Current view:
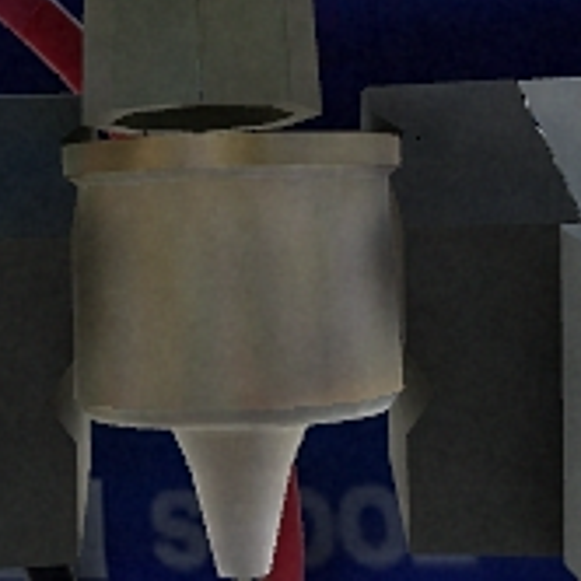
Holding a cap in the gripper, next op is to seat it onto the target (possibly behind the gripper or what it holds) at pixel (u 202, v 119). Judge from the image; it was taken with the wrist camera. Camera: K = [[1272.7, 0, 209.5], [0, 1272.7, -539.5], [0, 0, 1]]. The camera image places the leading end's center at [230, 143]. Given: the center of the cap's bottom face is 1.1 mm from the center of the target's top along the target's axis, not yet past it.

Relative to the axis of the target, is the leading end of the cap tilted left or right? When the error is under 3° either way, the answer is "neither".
neither

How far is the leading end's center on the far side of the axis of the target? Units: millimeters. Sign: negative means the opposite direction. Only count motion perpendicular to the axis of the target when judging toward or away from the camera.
1.9

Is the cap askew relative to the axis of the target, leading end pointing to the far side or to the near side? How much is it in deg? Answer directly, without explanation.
Near side, 4°

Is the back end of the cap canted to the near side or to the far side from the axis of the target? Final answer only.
Far side
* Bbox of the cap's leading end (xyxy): [62, 131, 399, 153]
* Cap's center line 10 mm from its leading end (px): [237, 351]
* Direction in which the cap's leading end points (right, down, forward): [-0.03, -0.86, 0.52]
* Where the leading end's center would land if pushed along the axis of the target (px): [229, 122]
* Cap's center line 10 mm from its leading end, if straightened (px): [240, 352]
